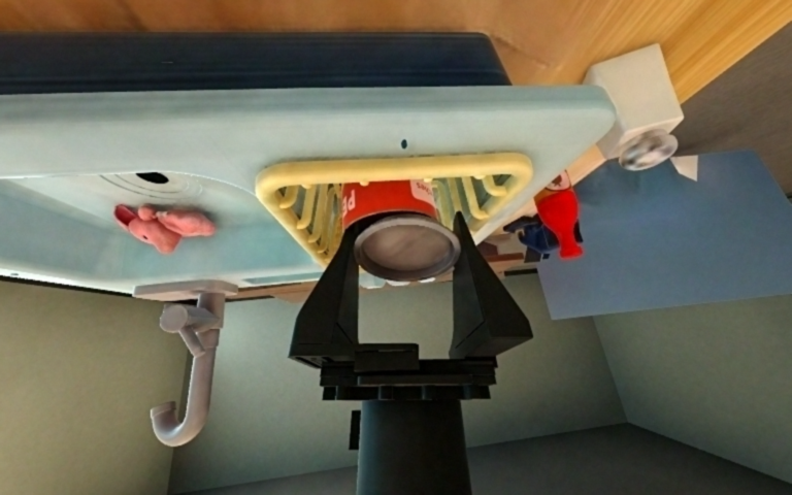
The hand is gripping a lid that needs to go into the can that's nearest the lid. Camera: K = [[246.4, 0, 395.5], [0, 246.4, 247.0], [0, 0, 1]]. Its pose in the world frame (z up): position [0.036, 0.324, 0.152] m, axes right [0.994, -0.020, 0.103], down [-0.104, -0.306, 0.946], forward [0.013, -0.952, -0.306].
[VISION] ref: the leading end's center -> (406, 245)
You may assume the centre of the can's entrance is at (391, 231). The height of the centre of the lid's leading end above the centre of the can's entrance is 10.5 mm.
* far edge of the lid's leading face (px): (407, 269)
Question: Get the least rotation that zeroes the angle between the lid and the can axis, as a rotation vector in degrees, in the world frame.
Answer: [19, 6, 0]
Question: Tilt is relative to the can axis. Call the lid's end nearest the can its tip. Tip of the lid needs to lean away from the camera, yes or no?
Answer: No
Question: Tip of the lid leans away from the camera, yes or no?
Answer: Yes
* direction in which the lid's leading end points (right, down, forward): [0.01, -0.80, 0.60]
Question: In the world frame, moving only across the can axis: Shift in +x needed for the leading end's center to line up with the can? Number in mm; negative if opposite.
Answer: -9
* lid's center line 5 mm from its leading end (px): (406, 251)
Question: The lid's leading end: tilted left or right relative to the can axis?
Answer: right
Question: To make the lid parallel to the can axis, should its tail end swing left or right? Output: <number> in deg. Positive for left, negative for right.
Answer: -5.2
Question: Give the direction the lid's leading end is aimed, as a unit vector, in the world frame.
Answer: [0.10, -0.33, -0.94]
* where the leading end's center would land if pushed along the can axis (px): (404, 230)
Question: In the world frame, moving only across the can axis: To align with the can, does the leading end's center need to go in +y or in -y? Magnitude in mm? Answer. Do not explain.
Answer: +y, 1 mm
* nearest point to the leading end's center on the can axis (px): (392, 246)
